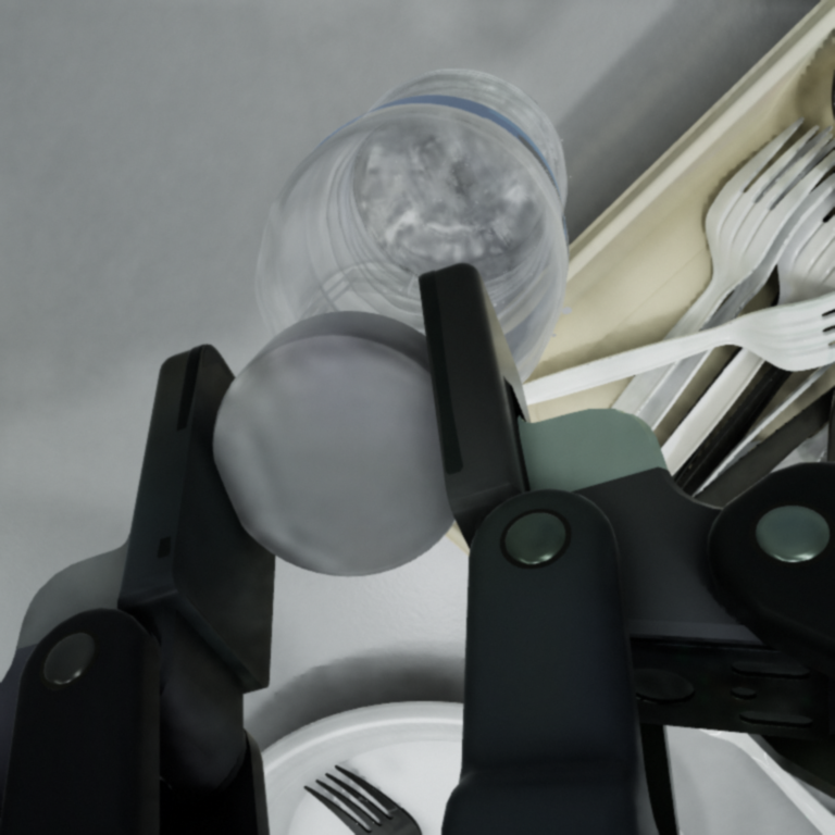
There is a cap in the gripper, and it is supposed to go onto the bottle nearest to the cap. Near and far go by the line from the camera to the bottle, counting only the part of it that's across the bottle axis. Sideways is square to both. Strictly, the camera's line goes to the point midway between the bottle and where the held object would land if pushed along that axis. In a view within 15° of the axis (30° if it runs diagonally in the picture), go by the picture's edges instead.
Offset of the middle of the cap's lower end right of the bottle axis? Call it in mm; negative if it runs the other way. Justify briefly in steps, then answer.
Leading end at [355, 426], bottle at [372, 358]
Gap along the axis ≈ 24.9 mm
Pushed straight on, it lands at [384, 361]
Its miss has a component of 12.2 px right
Scale that way ≈ 6.77 px/mm
Offset = 12.2 / 6.77 = 1.8 mm
Answer: 1.8

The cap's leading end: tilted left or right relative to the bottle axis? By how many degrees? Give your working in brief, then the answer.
Leading end at [355, 426]
10 mm back along its center line: [342, 456]
If it were straight, that would be at [340, 460]
The difference has a component of 0.0 px left
At about 8.84 px/mm, that's 0.0 / 8.84 = 0.0 mm
Its rear end leans asin(0.0 / 10) = 0° that way
Answer: 0 deg

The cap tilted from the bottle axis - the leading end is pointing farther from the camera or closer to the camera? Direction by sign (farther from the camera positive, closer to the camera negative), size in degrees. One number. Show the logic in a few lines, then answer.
Leading end at [355, 426]
10 mm back along its center line: [342, 456]
If it were straight, that would be at [340, 460]
The difference has a component of 5.1 px closer to the camera
At about 7.87 px/mm, that's 5.1 / 7.87 = 0.6 mm
Its rear end leans asin(0.6 / 10) = 3° that way, so its leading end points farther from the camera
Answer: 3
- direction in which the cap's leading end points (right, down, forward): [0.08, -0.32, 0.94]
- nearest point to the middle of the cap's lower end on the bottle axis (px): [341, 423]
